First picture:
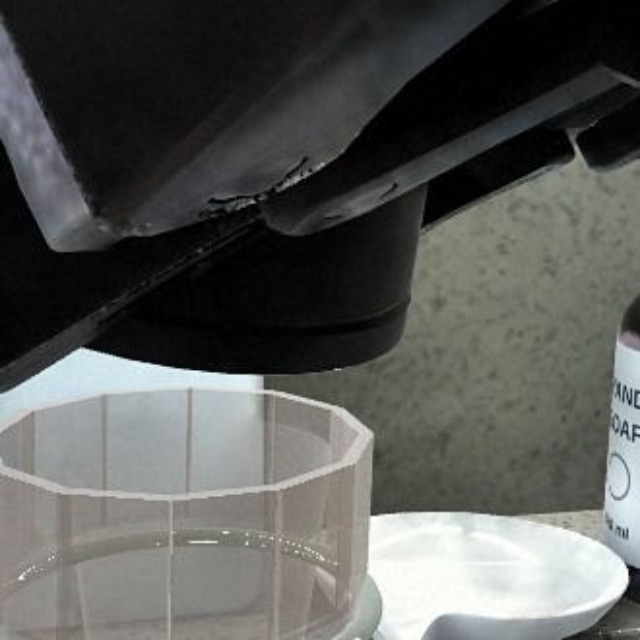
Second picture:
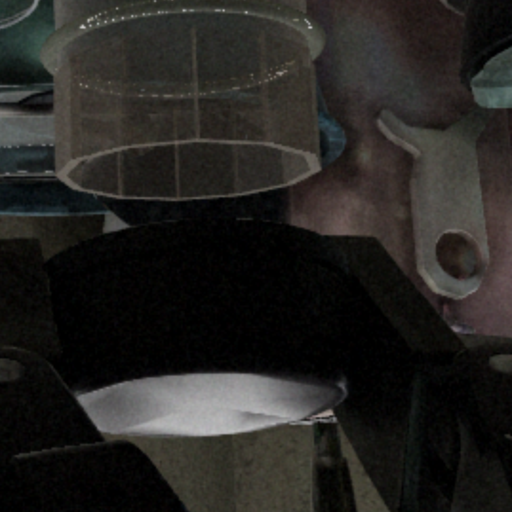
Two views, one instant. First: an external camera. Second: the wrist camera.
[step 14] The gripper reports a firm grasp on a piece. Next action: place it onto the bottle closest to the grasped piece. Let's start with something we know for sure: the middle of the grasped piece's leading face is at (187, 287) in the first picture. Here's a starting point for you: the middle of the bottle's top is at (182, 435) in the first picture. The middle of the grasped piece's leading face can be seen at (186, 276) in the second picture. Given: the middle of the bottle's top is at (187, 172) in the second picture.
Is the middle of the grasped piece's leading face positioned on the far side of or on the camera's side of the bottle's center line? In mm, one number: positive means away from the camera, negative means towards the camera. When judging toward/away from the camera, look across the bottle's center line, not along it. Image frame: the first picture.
0.6
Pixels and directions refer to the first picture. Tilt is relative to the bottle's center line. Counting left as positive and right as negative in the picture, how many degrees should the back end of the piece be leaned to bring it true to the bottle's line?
9°
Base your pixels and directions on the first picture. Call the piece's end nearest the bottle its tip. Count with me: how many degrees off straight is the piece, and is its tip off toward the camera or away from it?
8 degrees, away from the camera.
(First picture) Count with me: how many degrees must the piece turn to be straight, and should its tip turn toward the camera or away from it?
8 degrees, toward the camera.
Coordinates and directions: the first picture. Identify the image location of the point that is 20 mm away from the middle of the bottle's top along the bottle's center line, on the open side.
(186, 226)
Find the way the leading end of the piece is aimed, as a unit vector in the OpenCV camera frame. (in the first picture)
[-0.25, 0.94, 0.24]
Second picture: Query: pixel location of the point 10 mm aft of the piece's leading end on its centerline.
(193, 348)
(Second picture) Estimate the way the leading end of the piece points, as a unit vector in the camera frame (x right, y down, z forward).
[-0.02, -0.91, 0.41]
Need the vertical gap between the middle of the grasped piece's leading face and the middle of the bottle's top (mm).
14.1
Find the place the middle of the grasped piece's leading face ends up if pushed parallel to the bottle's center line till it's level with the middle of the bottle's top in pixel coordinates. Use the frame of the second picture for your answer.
(182, 173)
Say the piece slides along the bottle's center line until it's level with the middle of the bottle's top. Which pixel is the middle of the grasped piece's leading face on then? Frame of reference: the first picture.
(184, 433)
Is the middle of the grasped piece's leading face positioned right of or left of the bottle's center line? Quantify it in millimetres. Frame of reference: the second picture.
0.6 mm left
